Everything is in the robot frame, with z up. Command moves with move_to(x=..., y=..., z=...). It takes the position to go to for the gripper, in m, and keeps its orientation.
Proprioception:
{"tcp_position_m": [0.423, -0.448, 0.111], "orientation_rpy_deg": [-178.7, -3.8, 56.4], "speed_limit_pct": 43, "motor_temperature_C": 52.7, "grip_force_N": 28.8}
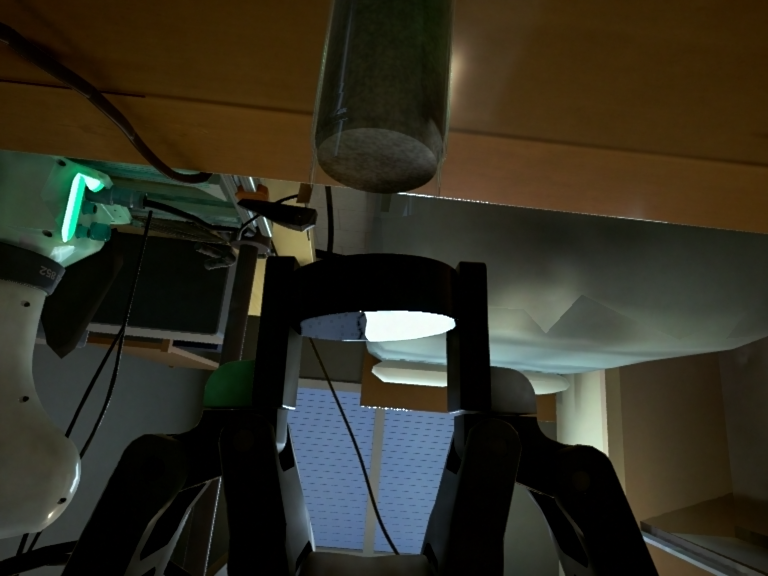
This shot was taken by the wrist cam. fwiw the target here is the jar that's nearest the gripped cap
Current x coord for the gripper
0.423
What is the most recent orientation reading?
[-178.7, -3.8, 56.4]
